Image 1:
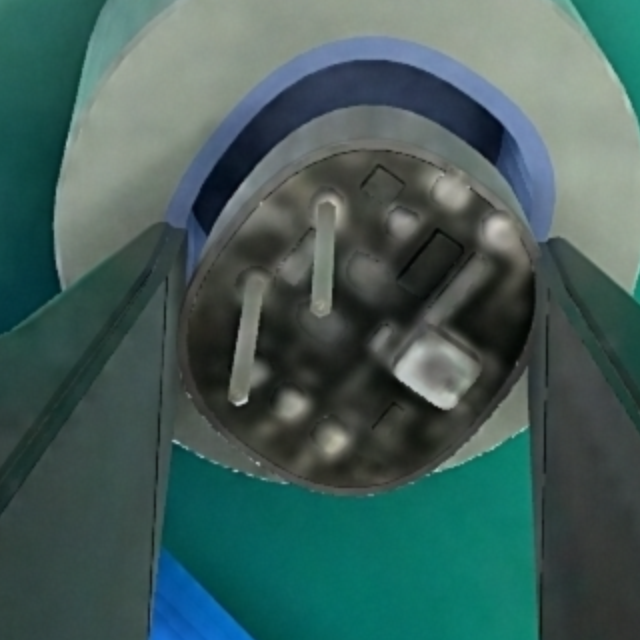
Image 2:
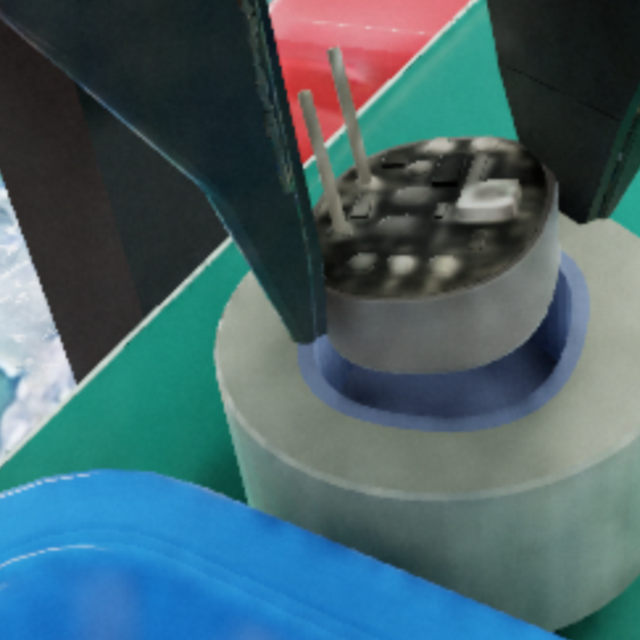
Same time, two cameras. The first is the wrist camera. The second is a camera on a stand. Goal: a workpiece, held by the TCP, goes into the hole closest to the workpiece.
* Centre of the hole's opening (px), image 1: [358, 228]
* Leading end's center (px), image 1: [362, 260]
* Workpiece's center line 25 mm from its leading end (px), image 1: [361, 428]
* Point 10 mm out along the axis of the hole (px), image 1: [369, 291]
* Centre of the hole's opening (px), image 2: [441, 319]
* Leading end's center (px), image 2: [441, 293]
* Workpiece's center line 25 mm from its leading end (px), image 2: [395, 82]
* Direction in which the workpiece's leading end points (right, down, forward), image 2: [0.30, 0.74, 0.61]
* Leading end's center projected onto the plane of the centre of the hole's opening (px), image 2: [443, 322]
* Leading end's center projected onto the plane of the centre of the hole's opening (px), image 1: [357, 235]
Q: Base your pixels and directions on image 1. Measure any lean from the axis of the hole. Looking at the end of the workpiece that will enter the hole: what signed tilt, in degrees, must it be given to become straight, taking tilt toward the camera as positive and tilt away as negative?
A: 5°
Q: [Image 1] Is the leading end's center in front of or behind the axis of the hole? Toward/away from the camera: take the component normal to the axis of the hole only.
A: Behind
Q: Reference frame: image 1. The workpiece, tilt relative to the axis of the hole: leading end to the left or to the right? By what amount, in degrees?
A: Right, 4°
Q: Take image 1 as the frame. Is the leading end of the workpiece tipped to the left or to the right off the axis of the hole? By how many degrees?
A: Right, 4°
